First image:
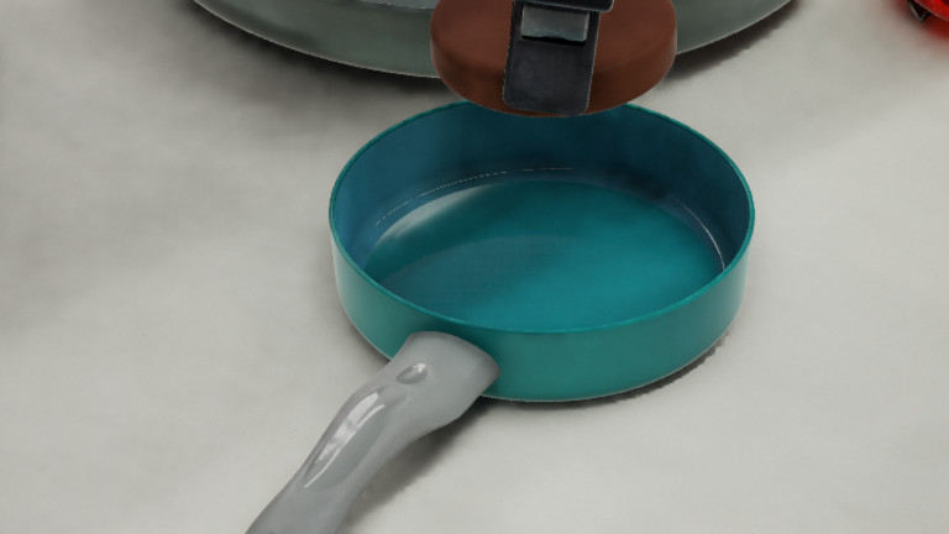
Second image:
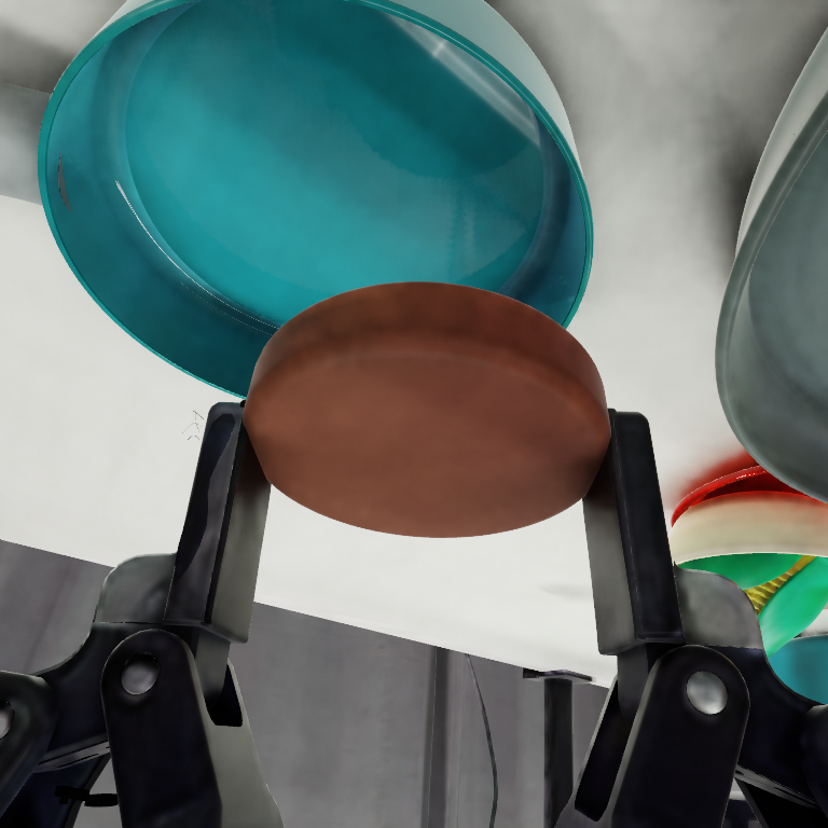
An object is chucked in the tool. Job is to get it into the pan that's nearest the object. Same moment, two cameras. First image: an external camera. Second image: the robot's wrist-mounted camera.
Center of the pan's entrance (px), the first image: [541, 206]
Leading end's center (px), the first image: [553, 56]
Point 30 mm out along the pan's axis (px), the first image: [542, 110]
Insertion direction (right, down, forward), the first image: [0.00, 0.81, 0.58]
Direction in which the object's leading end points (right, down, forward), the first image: [0.04, 0.82, 0.57]
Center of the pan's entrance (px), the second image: [323, 278]
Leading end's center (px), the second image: [429, 404]
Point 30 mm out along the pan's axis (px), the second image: [301, 390]
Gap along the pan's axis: 0.0316 m
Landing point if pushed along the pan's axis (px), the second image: [436, 284]
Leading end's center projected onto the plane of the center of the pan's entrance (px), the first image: [552, 155]

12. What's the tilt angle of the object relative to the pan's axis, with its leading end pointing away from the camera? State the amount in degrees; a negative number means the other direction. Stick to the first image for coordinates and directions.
-0.4

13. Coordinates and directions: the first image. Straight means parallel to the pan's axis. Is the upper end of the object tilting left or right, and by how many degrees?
Left, 1.9 degrees

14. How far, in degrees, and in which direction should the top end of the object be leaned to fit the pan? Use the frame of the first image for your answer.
1.9° to the right

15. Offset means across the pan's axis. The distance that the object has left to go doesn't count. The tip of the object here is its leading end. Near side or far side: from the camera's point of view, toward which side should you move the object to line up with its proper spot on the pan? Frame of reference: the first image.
Near side

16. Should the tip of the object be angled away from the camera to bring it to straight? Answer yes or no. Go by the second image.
no
